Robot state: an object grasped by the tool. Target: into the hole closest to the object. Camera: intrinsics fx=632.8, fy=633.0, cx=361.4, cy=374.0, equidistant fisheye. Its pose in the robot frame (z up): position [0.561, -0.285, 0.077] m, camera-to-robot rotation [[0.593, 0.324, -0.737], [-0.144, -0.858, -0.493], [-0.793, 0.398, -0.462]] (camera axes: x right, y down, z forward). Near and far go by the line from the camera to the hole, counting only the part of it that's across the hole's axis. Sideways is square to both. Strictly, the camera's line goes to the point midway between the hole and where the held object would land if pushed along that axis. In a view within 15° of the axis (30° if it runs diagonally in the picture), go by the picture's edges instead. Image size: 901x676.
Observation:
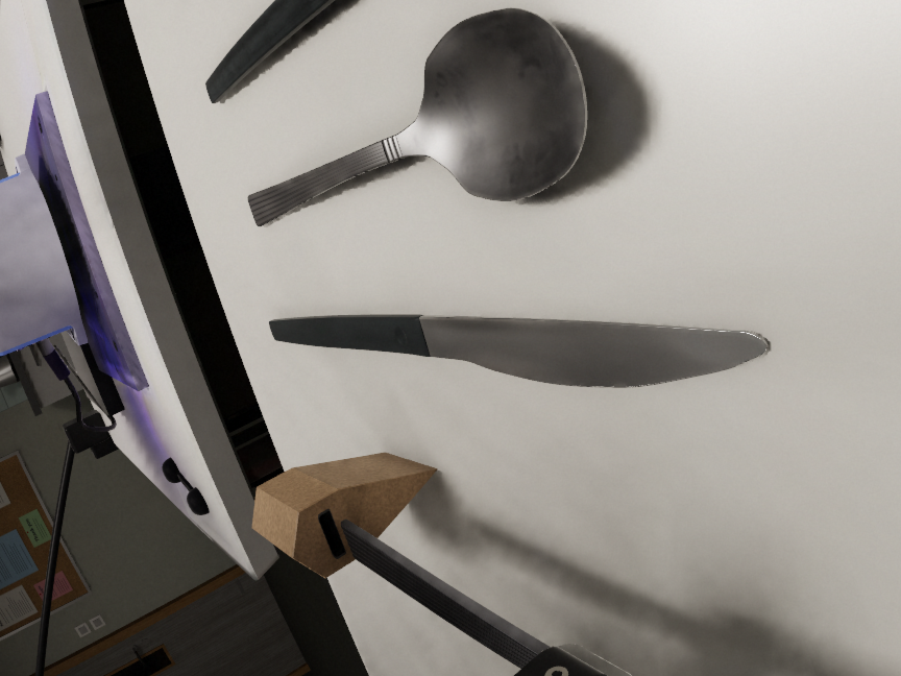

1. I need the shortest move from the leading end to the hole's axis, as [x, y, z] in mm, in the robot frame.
[-0.6, 2.0, 3.5]

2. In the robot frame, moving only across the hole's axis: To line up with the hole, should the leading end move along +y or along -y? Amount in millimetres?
+y, 2.0 mm

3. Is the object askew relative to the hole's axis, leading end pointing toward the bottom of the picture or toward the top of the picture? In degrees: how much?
up, 3°

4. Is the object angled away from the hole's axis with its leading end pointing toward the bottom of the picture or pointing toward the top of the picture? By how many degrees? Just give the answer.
up, 3°

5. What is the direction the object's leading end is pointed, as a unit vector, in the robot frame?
[-0.97, -0.23, -0.04]

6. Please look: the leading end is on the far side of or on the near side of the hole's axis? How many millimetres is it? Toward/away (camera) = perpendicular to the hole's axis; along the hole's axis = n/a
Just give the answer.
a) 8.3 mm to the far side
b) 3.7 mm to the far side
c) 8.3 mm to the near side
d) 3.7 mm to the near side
b

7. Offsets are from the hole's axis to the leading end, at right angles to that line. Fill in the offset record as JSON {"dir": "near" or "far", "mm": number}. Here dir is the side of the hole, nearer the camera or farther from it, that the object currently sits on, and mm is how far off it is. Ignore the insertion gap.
{"dir": "far", "mm": 3.7}
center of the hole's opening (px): (331, 534)
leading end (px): (348, 538)
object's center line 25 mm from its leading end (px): (391, 566)
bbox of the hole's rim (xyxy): [319, 511, 344, 556]
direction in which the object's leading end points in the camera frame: [-0.51, -0.13, 0.85]
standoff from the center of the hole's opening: 3.9 mm
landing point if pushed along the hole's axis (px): (342, 534)
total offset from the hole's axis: 4.1 mm
